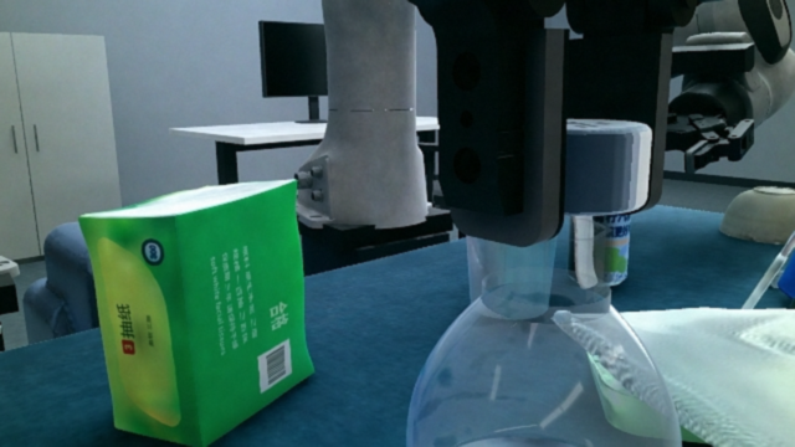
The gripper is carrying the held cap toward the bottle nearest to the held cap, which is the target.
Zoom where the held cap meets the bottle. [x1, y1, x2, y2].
[380, 50, 680, 350]
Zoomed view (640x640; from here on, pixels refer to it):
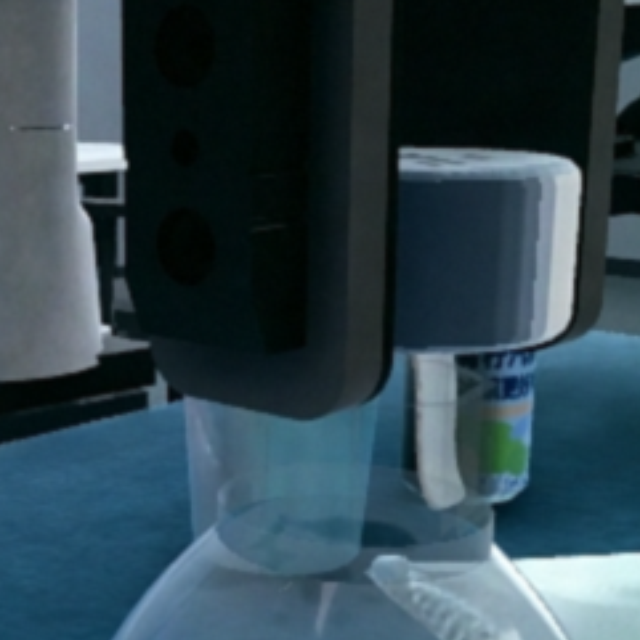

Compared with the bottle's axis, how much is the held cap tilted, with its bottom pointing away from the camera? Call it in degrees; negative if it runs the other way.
0
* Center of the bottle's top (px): (357, 377)
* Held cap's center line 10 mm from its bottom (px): (403, 221)
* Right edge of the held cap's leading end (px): (567, 330)
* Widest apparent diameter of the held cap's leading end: 330 px
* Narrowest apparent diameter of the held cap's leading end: 60 px
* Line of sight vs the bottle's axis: 77°
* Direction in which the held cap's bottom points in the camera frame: [0.01, 0.98, 0.22]
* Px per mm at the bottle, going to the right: 10.8
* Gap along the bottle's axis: 5 mm
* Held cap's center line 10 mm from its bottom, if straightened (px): (404, 220)
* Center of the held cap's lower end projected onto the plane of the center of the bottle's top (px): (396, 371)
